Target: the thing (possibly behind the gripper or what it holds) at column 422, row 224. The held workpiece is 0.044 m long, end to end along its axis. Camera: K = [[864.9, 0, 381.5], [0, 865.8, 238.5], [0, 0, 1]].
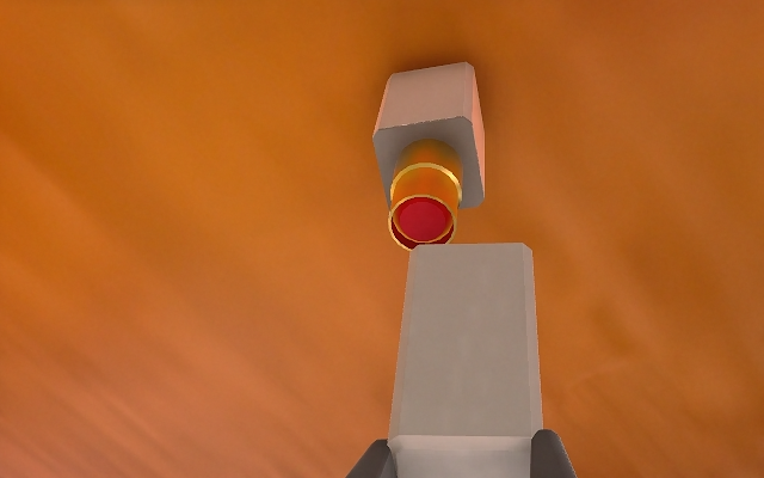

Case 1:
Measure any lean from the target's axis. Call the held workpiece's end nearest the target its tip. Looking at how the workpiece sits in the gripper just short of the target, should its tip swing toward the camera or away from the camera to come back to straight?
Its tip should swing 6° away from the camera.
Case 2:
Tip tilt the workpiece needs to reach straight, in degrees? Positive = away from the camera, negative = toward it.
+6°
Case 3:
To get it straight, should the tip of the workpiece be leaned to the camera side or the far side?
Lean it 6° to the far side.
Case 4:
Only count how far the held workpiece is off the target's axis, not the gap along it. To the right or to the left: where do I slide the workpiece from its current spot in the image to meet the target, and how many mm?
To the left, 10.1 mm
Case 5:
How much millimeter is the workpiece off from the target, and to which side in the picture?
10.1 mm to the right
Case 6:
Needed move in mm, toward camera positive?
5.6 mm
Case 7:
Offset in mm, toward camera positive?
-5.6 mm
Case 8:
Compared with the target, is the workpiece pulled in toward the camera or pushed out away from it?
Pushed out
